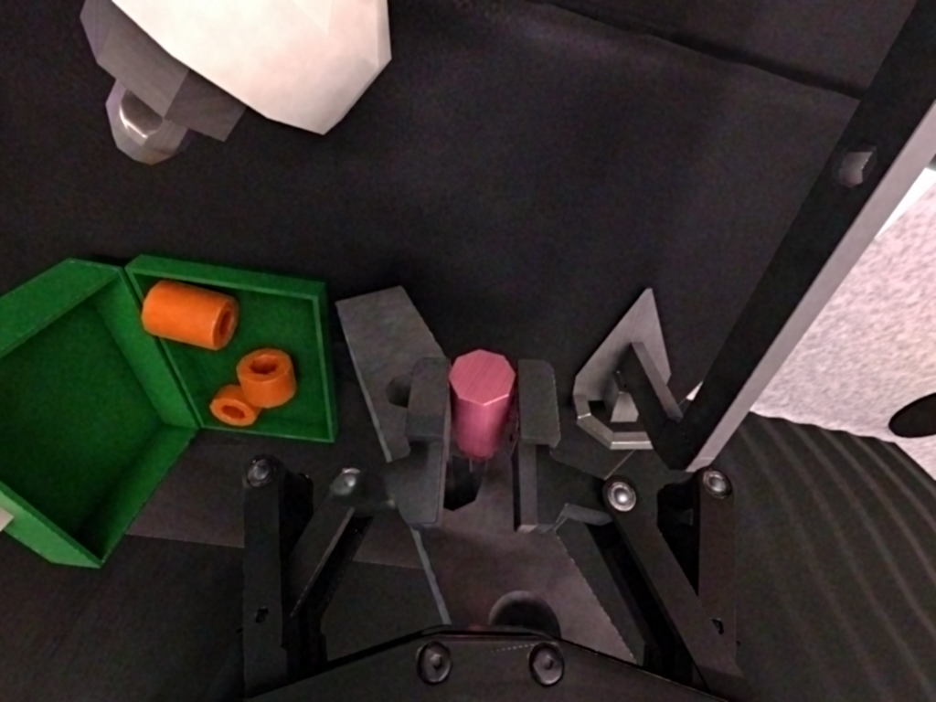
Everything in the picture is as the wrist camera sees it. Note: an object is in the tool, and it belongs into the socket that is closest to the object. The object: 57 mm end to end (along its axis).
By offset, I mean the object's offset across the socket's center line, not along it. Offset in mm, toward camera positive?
-1.5 mm

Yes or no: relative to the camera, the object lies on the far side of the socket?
Yes

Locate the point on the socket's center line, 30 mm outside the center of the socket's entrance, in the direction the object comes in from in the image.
(447, 425)

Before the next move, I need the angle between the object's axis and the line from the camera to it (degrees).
21

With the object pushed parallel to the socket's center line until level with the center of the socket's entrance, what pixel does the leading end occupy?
(478, 475)

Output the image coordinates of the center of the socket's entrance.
(452, 481)

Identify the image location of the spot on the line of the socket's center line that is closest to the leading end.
(452, 480)

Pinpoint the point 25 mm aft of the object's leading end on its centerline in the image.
(479, 441)

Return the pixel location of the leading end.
(478, 474)

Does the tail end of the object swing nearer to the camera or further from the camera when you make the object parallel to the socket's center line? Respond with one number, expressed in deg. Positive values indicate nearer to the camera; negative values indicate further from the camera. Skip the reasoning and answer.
-9

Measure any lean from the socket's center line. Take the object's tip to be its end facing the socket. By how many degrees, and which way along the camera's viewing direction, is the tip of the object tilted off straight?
9° away from the camera

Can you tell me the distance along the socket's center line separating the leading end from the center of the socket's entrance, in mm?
0.7

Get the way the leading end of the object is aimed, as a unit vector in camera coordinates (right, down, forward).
[0.01, 0.63, 0.78]

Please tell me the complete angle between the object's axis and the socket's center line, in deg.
9
